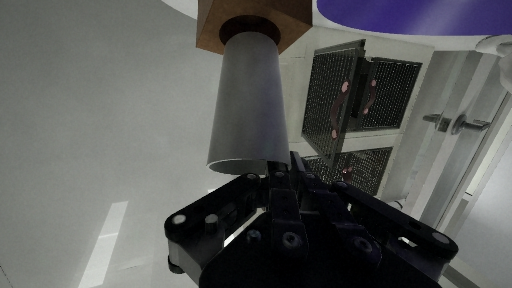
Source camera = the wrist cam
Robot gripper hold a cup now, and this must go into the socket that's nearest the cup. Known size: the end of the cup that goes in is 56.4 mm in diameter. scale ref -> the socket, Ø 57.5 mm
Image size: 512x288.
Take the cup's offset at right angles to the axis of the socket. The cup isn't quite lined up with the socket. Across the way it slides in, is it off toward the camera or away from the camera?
away
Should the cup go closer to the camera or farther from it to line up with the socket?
Closer
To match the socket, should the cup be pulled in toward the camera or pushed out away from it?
Pulled in
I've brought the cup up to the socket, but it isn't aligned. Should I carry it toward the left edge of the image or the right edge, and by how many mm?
The left edge, 2 mm
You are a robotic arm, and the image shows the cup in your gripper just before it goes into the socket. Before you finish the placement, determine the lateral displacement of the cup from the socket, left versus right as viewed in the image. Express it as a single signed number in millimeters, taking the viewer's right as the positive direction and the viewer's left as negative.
+2 mm
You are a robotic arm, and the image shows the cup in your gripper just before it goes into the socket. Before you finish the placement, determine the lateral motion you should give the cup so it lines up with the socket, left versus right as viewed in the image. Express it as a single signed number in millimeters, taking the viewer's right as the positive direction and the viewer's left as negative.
-2 mm
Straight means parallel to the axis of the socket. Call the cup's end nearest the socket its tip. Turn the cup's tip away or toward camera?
toward
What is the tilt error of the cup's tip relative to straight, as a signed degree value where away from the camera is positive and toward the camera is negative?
+12°
